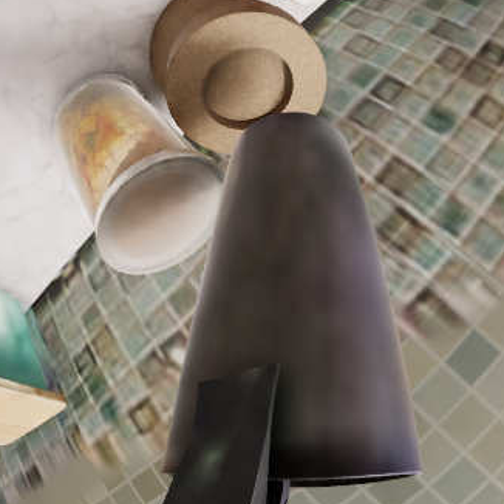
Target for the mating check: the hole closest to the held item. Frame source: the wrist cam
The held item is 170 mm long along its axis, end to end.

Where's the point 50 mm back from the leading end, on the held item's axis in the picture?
(291, 224)
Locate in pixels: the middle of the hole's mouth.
(247, 90)
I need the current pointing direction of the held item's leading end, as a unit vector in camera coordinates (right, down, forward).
[0.05, -0.70, 0.71]
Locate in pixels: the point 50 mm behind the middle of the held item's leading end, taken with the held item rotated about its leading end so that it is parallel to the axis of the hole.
(311, 223)
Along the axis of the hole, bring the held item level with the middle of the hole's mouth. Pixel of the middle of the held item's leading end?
(262, 82)
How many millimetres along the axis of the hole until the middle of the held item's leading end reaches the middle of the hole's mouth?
Hard to tell at this size: about 83 to 116 mm. A closer look would settle it.
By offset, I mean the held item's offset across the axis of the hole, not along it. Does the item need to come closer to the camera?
No.
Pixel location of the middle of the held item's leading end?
(290, 160)
